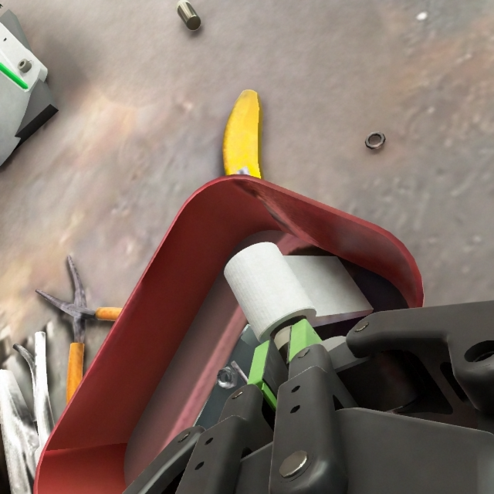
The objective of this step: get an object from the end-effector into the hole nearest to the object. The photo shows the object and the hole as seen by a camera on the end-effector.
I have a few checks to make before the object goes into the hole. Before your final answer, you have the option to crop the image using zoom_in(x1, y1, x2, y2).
zoom_in(230, 280, 330, 380)
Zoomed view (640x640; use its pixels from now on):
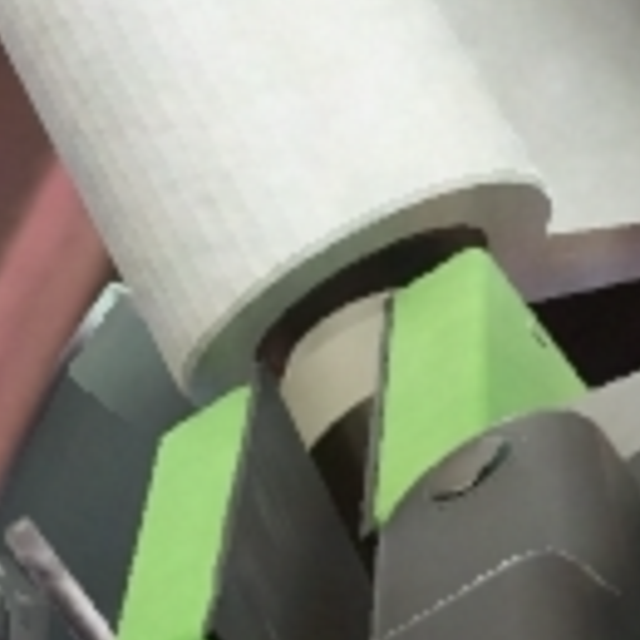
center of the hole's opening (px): (372, 303)
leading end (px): (362, 336)
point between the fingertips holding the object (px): (433, 483)
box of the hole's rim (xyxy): [270, 235, 473, 368]
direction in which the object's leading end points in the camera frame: [-0.36, -0.72, 0.59]
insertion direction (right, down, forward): [-0.43, -0.75, 0.50]
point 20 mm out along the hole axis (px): (530, 584)
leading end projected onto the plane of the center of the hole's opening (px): (344, 304)
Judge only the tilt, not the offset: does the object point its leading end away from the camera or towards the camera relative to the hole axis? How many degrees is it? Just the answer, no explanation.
6° away
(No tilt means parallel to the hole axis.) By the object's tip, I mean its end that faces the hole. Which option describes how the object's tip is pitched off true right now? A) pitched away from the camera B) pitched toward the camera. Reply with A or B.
A
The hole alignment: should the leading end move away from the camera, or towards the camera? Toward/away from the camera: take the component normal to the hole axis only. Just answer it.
away
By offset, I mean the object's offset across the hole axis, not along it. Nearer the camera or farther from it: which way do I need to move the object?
Farther from it.
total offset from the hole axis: 2.9 mm
